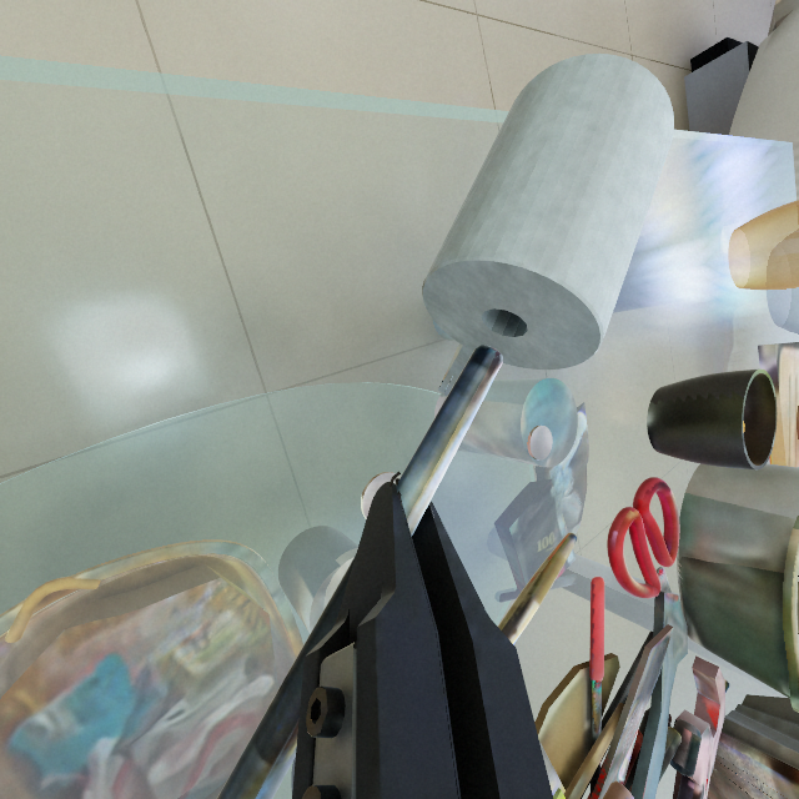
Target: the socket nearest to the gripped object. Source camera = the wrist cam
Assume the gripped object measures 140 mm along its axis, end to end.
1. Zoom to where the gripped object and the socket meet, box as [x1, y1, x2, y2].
[400, 220, 640, 460]
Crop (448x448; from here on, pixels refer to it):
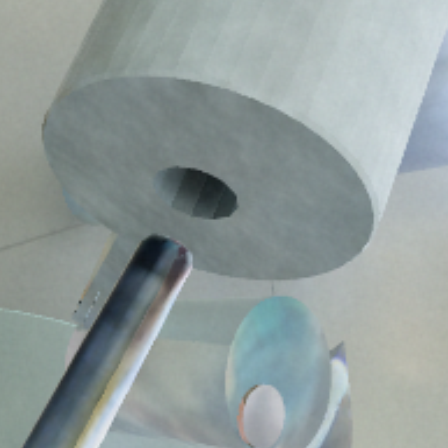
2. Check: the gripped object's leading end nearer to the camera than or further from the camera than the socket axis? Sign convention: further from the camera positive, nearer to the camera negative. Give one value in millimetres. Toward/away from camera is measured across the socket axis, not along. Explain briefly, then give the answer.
Leading end at (173, 240), socket at (194, 194)
Gap along the axis ≈ 9.9 mm
Pushed straight in, it lands at (201, 173)
Its miss has a component of 21.4 px nearer to the camera
Scale that way ≈ 4.15 px/mm
Offset = 21.4 / 4.15 = 5.2 mm
=> -5.2
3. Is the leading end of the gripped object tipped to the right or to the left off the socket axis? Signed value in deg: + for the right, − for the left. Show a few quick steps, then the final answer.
Leading end at (173, 240)
20 mm back along its center line: (94, 384)
If it were straight, that would be at (110, 387)
The difference has a component of 17.0 px to the left
At about 8.48 px/mm, that's 17.0 / 8.48 = 2.0 mm
Its tail end leans asin(2.0 / 20) = 6° that way, so its leading end points to the right
=> 6
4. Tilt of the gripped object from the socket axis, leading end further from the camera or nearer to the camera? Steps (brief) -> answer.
If it were straight, the gripped object would be seen about 64° from end-on
It's seen about 80° from end-on
Its tail end leans 80 - 64 = 16° further from the camera, so its leading end points nearer to the camera
=> nearer
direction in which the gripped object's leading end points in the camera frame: [0.48, -0.88, -0.04]
